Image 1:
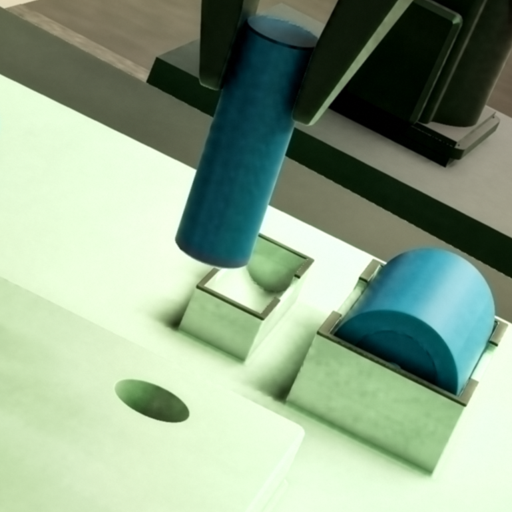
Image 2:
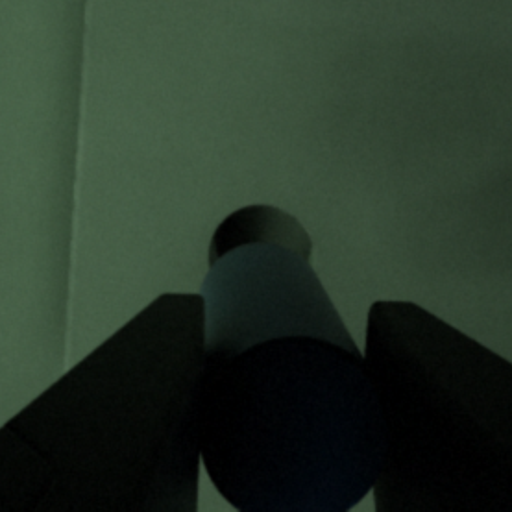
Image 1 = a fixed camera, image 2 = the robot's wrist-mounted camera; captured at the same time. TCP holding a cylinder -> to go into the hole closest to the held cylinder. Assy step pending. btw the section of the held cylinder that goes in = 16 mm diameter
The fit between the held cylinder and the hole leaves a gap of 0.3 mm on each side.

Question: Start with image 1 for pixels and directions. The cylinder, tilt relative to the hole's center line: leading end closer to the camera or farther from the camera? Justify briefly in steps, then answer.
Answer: Leading end at (211, 251)
30 mm back along its center line: (254, 119)
If it were straight, that would be at (267, 122)
The difference has a component of 1.7 px closer to the camera
At about 1.44 px/mm, that's 1.7 / 1.44 = 1.2 mm
Its rear end leans asin(1.2 / 30) = 2° that way, so its leading end points farther from the camera
Answer: farther
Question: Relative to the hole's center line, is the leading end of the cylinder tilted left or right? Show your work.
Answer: Leading end at (211, 251)
30 mm back along its center line: (254, 119)
If it were straight, that would be at (267, 122)
The difference has a component of 12.6 px left
At about 4.98 px/mm, that's 12.6 / 4.98 = 2.5 mm
Its rear end leans asin(2.5 / 30) = 5° that way, so its leading end points right
Answer: right
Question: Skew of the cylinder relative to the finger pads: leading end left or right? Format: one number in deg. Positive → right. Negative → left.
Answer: 0
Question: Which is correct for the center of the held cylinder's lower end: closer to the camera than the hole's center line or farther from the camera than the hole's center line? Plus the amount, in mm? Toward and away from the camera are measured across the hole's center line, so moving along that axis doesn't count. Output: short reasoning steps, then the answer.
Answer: Image 1: leading end at (211, 251), hole at (152, 400)
Image 2: leading end at (261, 304), hole at (261, 256)
Let g be the gap along the axis, d the offset away from image 1's camera, and s the offset to the right in image 1
s ≈ -0.9 mm
In image 1 it looks 32.9 mm out along the axis: 0.91 g + 0.4 d = 32.9
In image 2 it looks 5.9 mm out along the axis: 0.21 g + 0.96 d + 0.17 s = 5.9
Solving: g = 36.9 mm, d = -1.8 mm
Answer: closer, 1.8 mm
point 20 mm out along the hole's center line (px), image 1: (186, 319)
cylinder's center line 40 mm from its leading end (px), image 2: (286, 397)
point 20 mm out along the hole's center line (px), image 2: (258, 287)
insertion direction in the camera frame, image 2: [0.03, -0.05, 1.00]
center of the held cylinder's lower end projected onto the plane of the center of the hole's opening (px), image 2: (266, 245)
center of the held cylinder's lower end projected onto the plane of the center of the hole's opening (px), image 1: (146, 401)
